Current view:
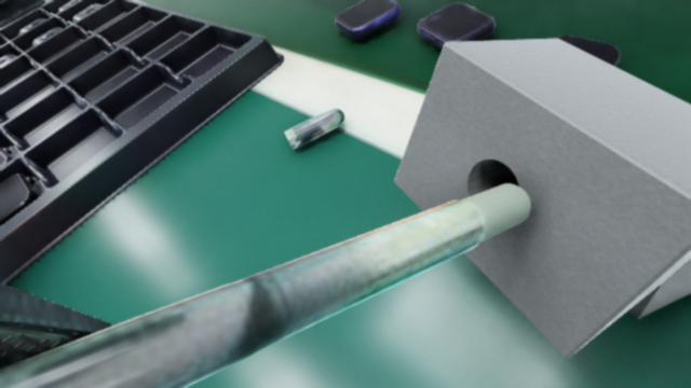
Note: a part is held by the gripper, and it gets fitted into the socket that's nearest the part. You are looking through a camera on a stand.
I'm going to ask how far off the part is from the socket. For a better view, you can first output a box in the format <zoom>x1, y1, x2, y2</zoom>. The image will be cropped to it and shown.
<zoom>360, 30, 640, 310</zoom>
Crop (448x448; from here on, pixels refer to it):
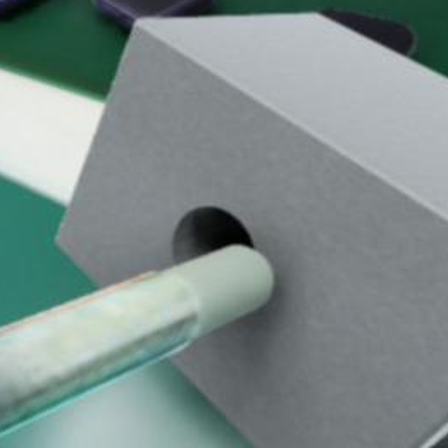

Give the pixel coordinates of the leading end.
[247, 275]

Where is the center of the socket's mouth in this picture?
[211, 254]

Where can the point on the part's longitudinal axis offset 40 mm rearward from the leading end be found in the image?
[34, 365]

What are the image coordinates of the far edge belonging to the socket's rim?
[176, 268]

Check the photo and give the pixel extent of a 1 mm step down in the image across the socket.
6.3

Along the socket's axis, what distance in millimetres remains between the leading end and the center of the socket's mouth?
3.6 mm

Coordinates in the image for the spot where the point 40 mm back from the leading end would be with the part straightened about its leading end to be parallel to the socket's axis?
[33, 356]

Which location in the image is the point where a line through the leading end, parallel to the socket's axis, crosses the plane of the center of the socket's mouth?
[261, 269]

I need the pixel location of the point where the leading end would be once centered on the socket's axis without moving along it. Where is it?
[196, 259]

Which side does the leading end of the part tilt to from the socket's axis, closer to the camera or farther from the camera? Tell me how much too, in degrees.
Closer, 0.6°

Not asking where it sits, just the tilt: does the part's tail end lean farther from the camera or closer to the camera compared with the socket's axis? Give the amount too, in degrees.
Farther, 0.6°

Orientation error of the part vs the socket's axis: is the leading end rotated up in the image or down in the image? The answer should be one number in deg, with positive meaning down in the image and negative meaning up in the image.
-1.4

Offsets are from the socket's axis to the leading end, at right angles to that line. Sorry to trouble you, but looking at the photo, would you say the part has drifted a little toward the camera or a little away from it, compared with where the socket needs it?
toward
